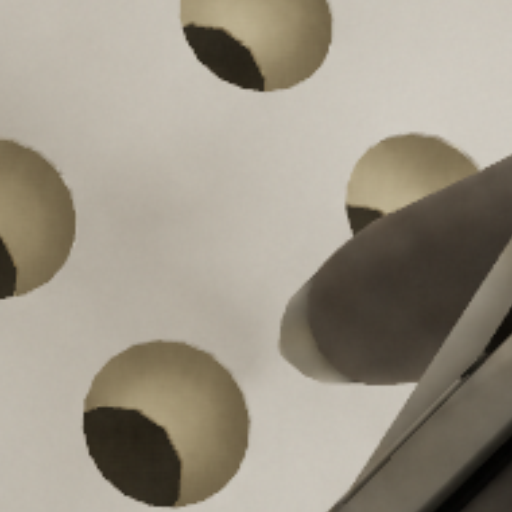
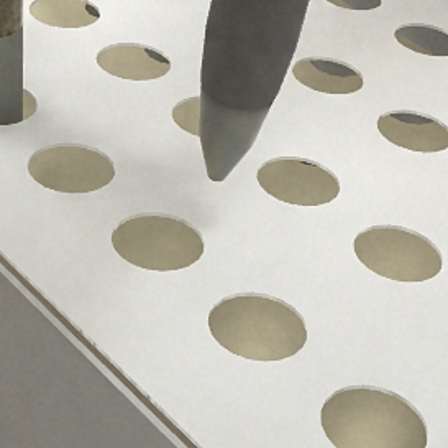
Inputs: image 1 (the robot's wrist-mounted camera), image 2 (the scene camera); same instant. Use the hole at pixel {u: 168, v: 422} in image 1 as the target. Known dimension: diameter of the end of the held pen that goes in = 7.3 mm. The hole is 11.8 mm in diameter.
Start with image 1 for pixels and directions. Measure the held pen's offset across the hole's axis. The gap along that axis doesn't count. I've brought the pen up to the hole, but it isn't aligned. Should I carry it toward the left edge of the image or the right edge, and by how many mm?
The left edge, 6.0 mm
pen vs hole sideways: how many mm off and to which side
6.0 mm, right
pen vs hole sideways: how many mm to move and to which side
6.0 mm, left
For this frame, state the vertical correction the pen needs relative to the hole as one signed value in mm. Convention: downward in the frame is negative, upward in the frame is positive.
-3.8 mm
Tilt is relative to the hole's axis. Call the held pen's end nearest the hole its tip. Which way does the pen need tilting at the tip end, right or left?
Right
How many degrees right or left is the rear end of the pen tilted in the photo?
3.6° right.
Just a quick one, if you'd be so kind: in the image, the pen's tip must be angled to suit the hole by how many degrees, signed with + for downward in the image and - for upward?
+7.0°
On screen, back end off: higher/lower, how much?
Lower, 7.0°
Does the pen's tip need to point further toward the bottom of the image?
Yes
